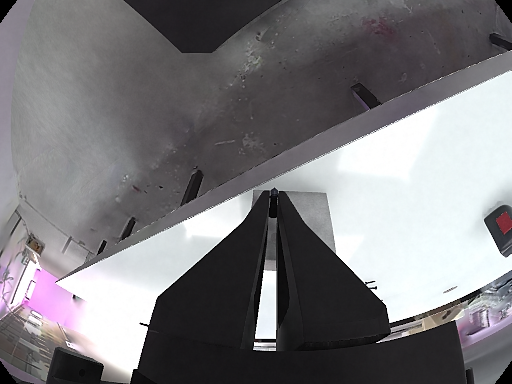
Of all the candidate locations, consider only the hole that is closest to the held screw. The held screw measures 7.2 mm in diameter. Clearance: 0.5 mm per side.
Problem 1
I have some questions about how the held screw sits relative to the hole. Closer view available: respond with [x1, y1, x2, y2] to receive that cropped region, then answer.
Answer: [200, 180, 300, 280]
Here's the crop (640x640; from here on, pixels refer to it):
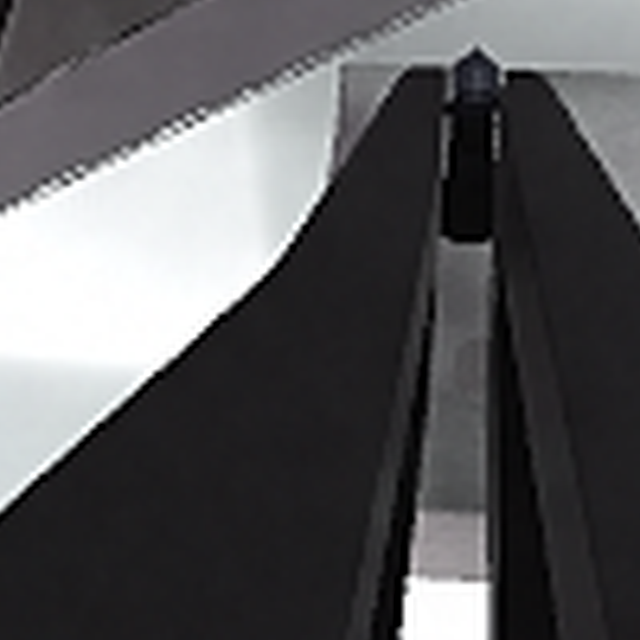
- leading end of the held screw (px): (466, 209)
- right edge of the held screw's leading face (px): (510, 213)
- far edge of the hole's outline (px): (494, 335)
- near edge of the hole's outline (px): (488, 405)
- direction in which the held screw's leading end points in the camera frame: [0.02, 0.68, 0.74]
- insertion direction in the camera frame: [0.02, 0.69, 0.72]
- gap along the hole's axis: 29.1 mm
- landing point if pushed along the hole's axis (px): (454, 391)
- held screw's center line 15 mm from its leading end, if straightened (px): (474, 81)
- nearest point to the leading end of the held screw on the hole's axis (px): (510, 185)

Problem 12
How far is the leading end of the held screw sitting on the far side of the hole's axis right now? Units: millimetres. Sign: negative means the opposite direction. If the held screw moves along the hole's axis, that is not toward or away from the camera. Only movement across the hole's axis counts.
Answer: -2.8

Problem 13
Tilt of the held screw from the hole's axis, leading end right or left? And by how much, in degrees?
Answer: 0 deg

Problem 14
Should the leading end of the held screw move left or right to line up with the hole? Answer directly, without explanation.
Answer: right

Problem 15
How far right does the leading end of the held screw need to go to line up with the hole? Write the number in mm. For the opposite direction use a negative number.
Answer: 3.4
